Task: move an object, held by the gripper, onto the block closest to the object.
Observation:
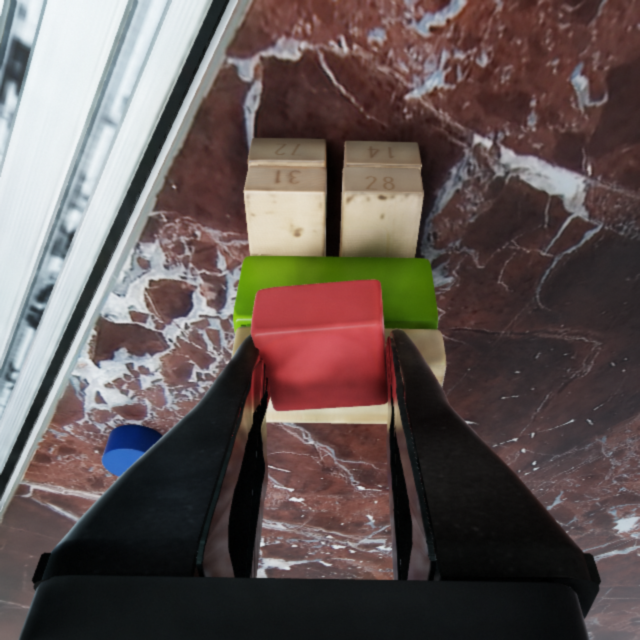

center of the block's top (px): [337, 396]
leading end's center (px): [325, 326]
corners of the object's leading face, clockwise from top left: [255, 287], [380, 276], [387, 361], [277, 368]
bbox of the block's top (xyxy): [229, 362, 448, 427]
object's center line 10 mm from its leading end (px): [324, 355]
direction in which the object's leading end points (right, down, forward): [0.02, -0.72, 0.70]
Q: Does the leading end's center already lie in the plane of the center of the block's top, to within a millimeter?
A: yes
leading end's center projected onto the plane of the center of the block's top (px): [325, 324]
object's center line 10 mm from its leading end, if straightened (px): [324, 355]
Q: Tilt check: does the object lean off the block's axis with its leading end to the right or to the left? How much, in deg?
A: 0°
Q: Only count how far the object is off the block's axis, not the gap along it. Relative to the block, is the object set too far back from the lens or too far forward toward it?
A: Too far forward toward the lens, 30 mm.
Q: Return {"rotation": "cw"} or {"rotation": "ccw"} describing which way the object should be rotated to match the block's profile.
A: {"rotation": "cw"}
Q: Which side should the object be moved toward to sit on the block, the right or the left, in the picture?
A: right
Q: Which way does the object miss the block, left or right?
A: left
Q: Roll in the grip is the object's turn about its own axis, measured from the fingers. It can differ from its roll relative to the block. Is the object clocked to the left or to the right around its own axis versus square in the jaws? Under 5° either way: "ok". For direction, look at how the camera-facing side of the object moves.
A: left
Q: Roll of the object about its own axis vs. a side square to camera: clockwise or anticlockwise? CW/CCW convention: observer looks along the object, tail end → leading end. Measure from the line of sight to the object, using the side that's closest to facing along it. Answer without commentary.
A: anticlockwise
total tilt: 1°
